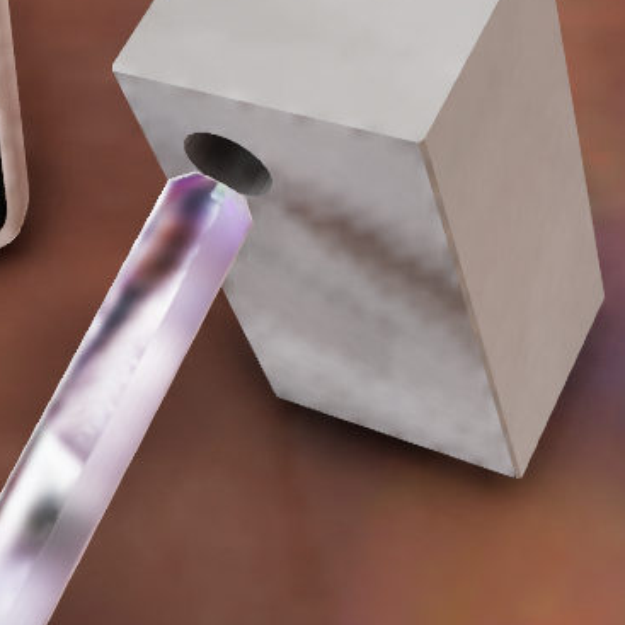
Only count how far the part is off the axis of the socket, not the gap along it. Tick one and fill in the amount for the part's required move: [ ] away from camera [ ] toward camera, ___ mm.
Away from camera, 2 mm

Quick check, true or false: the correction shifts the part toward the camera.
False

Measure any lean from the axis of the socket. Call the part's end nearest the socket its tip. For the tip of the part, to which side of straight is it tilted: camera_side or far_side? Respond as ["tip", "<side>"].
["tip", "camera_side"]
